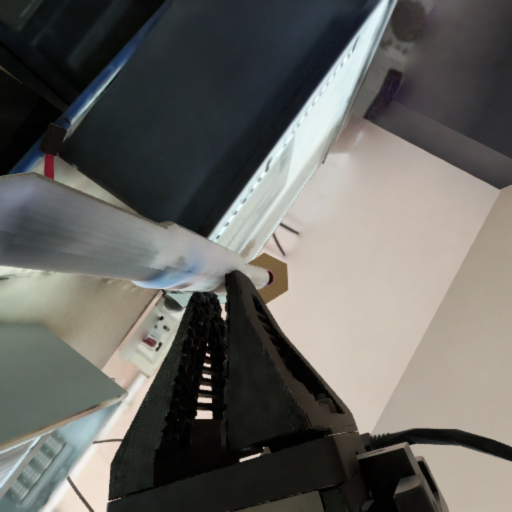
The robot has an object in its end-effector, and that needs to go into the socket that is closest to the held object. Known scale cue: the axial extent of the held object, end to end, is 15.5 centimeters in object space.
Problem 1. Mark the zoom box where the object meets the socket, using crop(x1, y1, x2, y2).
crop(210, 210, 310, 310)
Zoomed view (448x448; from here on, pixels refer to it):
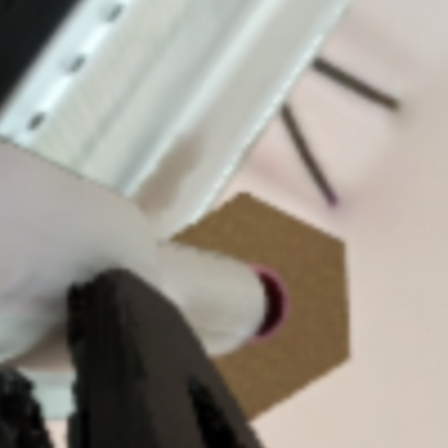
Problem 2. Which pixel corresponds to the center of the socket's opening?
(247, 304)
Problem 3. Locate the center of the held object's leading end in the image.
(216, 305)
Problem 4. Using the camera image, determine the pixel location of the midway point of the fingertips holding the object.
(51, 321)
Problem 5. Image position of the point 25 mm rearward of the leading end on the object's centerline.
(153, 289)
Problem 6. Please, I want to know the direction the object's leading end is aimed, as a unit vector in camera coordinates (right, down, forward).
[0.36, 0.17, 0.92]
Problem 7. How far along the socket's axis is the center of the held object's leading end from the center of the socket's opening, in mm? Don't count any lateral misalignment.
Can't tell exactly from nearly end-on: about 120 to 155 mm. A look from the side would help.
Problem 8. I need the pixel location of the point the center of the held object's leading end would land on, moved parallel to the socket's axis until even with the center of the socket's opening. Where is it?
(274, 309)
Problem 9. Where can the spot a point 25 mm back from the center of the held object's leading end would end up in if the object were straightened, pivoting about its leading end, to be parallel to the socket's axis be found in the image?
(195, 304)
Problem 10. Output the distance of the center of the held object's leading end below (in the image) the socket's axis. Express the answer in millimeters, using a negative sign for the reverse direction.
1.2
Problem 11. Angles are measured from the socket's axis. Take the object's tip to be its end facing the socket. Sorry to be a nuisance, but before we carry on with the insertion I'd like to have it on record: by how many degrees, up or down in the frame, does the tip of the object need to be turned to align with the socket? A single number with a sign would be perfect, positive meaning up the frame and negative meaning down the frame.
+5°
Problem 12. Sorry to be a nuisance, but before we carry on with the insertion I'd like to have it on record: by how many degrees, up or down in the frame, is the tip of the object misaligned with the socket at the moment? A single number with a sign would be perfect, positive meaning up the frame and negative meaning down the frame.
-5°
